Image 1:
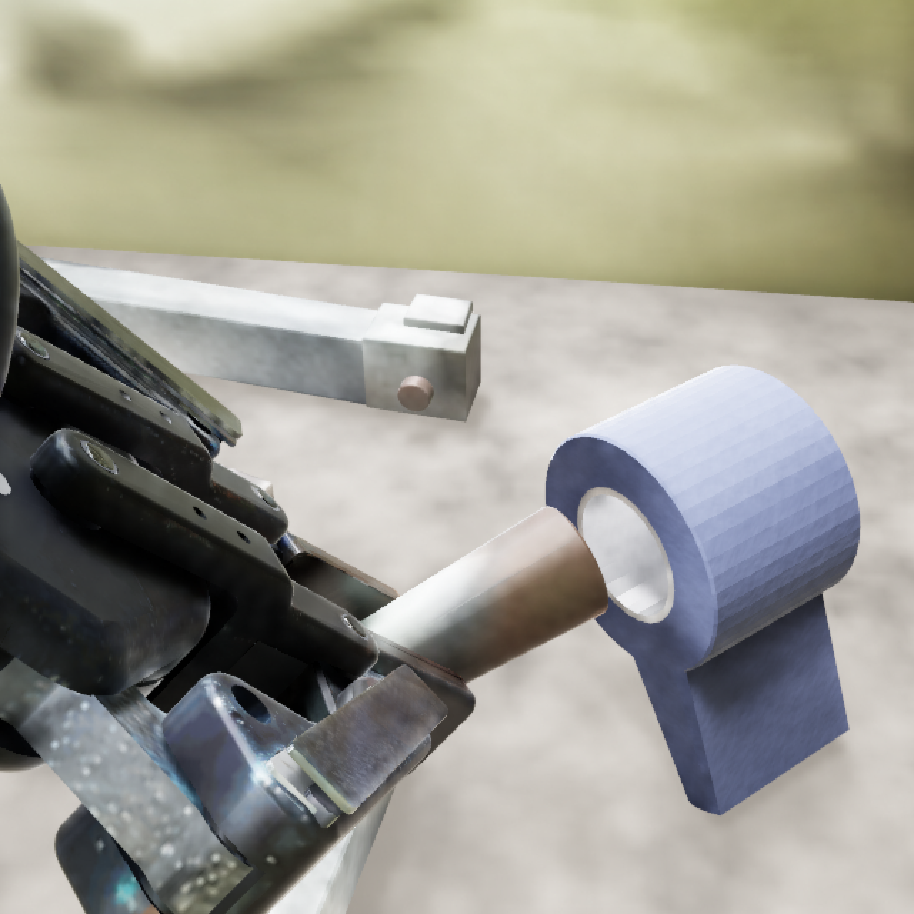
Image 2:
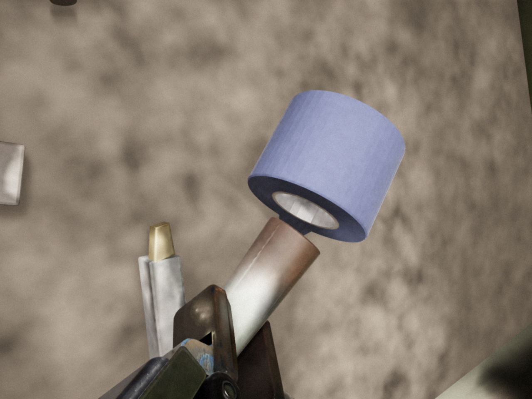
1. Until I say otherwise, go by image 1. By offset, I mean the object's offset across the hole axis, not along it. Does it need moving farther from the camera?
Yes.
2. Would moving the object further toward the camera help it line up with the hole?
No
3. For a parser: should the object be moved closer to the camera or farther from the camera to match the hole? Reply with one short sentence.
It should be moved farther from the camera.
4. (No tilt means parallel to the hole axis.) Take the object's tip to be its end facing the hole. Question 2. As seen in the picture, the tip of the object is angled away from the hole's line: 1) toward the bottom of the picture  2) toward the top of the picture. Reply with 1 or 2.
2
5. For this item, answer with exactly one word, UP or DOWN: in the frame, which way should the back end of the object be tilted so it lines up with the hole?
UP
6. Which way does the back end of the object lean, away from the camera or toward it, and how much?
Away from the camera, 12 degrees.
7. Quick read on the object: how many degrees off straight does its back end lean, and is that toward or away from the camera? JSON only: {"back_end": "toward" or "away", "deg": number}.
{"back_end": "away", "deg": 12}
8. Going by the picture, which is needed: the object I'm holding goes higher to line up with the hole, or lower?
lower
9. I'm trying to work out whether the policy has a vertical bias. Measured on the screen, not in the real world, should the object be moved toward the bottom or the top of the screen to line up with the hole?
Bottom
